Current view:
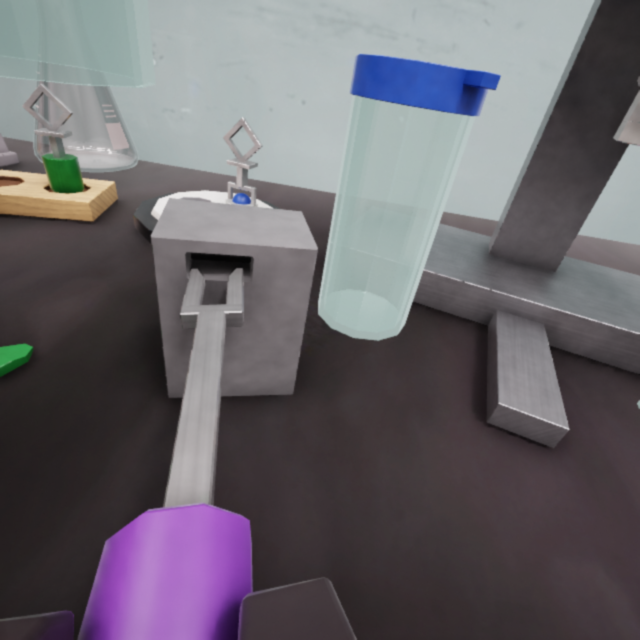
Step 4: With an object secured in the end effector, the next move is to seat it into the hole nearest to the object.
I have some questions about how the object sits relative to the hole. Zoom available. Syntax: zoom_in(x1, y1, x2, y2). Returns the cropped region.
zoom_in(90, 210, 310, 430)
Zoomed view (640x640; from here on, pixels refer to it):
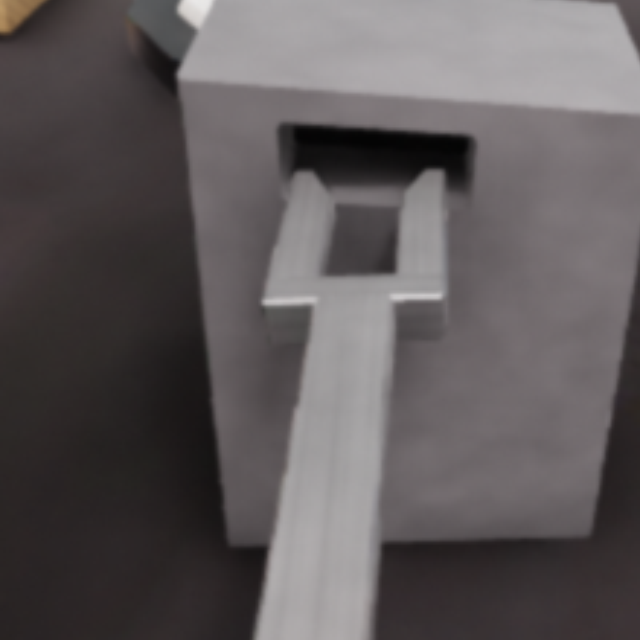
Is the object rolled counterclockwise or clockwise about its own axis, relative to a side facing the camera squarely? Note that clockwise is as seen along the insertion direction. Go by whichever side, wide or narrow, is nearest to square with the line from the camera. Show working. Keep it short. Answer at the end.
Across its leading end, its midline runs from (296, 189) to (446, 186)
Square to the camera, that would run from (295, 176) to (445, 198)
So it's rolled about 11° counterclockwise
Answer: counterclockwise
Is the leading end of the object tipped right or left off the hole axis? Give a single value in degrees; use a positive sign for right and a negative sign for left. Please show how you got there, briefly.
Leading end at (372, 187)
30 mm back along its center line: (348, 383)
If it were straight, that would be at (355, 382)
The difference has a component of 7.1 px left
At about 14.24 px/mm, that's 7.1 / 14.24 = 0.5 mm
Its back end leans asin(0.5 / 30) = 1° that way, so its leading end points right
Answer: 1
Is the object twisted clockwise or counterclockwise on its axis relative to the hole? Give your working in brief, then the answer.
Across its leading end, its midline runs from (296, 189) to (446, 186)
Matched to the hole, that would run from (295, 183) to (446, 192)
So it's rolled about 5° counterclockwise
Answer: counterclockwise
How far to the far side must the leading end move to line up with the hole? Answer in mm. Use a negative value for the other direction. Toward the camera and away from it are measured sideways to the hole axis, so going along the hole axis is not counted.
-1.8
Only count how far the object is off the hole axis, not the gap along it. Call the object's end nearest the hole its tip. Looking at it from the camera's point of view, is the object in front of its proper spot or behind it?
behind
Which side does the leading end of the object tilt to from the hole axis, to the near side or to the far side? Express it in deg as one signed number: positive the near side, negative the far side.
0
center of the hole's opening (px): (378, 168)
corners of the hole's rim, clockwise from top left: (276, 122), (476, 135), (471, 210), (280, 200)
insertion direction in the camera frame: [-0.19, -0.58, 0.79]
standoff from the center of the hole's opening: 0.7 mm
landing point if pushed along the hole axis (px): (372, 184)
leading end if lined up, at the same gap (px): (378, 171)
